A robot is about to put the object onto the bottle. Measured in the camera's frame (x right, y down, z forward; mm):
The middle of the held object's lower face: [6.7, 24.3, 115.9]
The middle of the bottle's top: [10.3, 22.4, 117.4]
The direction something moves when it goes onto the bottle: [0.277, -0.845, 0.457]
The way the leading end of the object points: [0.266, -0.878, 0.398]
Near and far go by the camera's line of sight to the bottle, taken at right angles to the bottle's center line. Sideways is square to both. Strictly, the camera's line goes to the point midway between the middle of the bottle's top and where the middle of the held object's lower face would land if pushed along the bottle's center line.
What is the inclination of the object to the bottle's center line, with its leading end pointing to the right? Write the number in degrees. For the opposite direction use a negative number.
-1

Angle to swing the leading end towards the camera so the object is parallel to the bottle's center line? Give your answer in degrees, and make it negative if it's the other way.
-4

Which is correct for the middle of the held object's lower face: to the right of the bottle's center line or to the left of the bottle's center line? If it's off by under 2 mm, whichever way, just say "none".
Left
